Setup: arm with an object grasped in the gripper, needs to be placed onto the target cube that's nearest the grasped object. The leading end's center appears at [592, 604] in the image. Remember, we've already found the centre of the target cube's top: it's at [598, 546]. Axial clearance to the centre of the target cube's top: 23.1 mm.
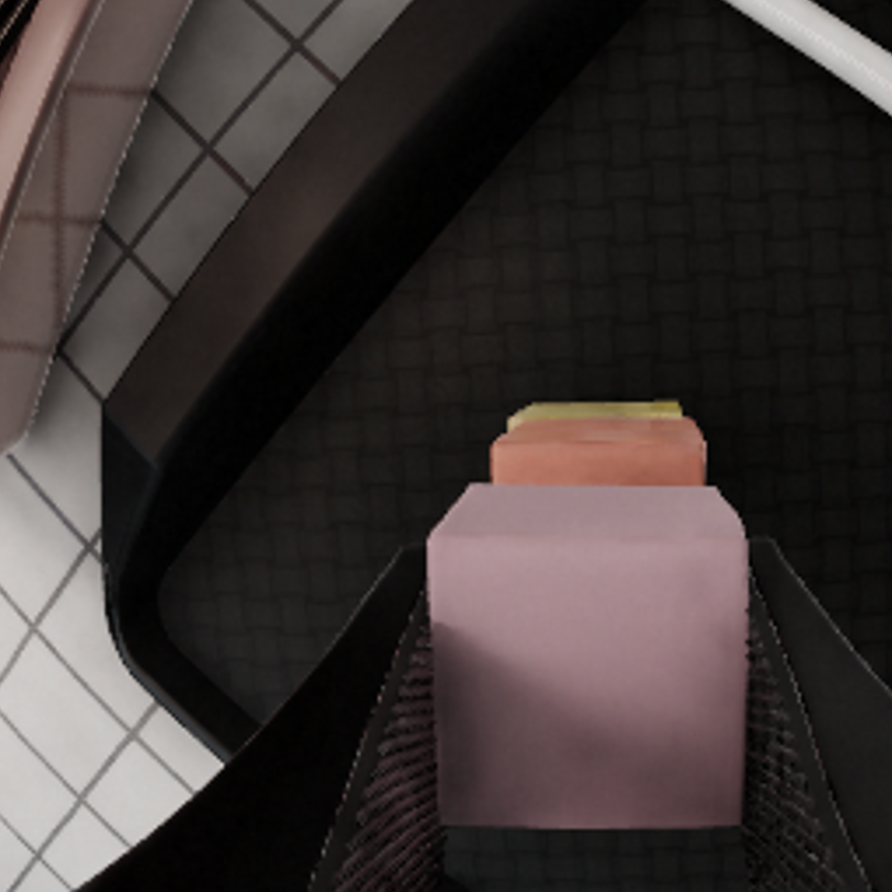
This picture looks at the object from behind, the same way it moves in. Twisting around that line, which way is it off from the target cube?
Clockwise.

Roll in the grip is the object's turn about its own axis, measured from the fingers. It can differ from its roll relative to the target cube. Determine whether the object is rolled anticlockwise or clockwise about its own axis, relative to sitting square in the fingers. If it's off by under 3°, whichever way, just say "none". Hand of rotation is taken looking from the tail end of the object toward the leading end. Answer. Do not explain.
none

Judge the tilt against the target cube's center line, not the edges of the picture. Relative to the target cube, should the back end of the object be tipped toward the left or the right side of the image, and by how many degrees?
Toward the left side, 4 degrees

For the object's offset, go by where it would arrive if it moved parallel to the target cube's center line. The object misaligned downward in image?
Yes

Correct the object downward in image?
No
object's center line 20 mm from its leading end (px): [591, 651]
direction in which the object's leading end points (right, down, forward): [-0.05, -0.07, 1.00]
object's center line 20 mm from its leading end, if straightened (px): [580, 652]
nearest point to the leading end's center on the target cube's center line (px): [588, 585]
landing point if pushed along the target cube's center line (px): [602, 563]
